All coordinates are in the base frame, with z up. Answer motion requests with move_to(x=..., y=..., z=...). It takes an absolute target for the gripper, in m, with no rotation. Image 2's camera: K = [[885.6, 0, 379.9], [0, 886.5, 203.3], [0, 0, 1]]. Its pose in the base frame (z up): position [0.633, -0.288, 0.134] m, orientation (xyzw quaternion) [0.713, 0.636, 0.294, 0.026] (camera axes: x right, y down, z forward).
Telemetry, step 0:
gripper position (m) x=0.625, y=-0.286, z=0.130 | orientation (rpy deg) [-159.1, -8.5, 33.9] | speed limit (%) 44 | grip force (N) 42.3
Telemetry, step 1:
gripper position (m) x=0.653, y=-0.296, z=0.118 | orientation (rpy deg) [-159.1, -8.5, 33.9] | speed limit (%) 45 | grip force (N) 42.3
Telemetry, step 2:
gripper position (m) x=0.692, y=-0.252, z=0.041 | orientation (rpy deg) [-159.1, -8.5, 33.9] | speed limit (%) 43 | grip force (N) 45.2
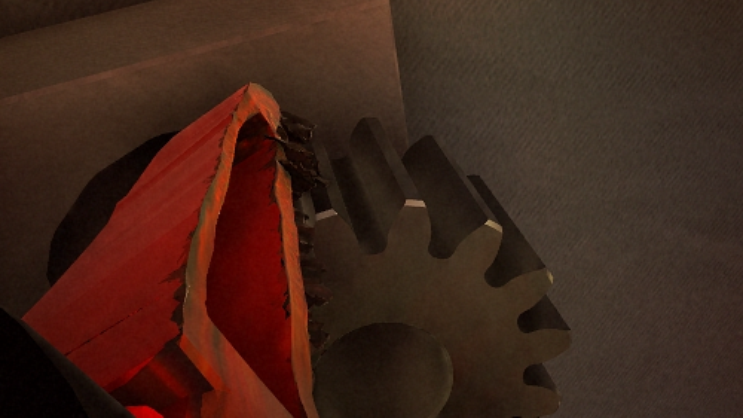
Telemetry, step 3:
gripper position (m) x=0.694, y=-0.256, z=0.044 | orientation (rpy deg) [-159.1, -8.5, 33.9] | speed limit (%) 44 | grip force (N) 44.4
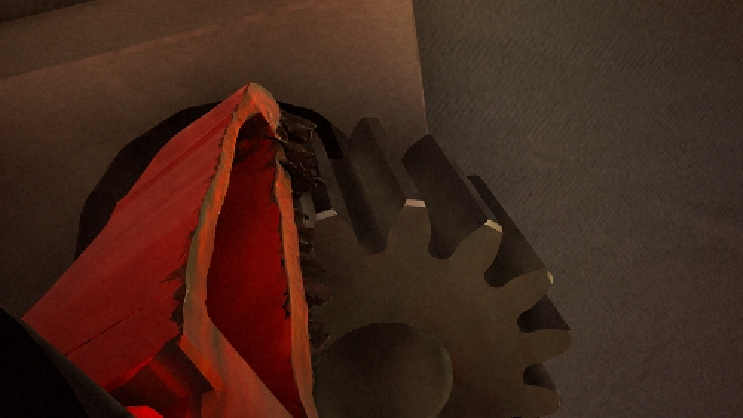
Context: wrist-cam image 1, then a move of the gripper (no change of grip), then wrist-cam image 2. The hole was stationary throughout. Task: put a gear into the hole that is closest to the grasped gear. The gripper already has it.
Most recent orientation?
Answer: [-159.1, -8.5, 33.9]

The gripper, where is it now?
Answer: x=0.694, y=-0.256, z=0.044

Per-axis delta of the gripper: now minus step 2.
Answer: x=0.002, y=-0.004, z=0.003
